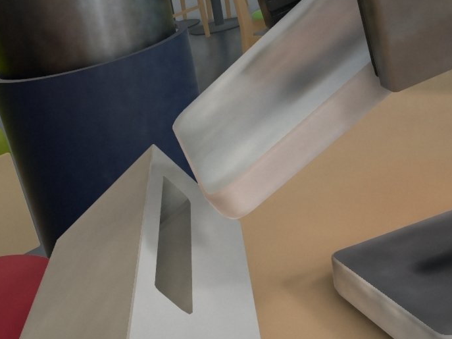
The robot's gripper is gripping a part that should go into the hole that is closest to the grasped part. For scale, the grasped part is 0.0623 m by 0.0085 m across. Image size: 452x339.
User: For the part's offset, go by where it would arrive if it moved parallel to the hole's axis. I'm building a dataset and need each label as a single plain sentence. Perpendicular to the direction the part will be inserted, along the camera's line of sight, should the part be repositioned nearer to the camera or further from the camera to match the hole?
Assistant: It should be repositioned further from the camera.

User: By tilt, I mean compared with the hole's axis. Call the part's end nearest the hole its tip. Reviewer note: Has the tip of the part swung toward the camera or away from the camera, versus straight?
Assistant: The tip has swung 8° toward the camera.

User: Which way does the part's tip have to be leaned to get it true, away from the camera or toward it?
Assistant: Away

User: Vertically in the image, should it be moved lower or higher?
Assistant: Lower

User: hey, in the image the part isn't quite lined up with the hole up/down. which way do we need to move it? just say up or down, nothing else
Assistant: down

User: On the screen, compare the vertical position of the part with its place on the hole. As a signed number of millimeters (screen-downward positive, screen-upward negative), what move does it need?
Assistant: +9.4 mm
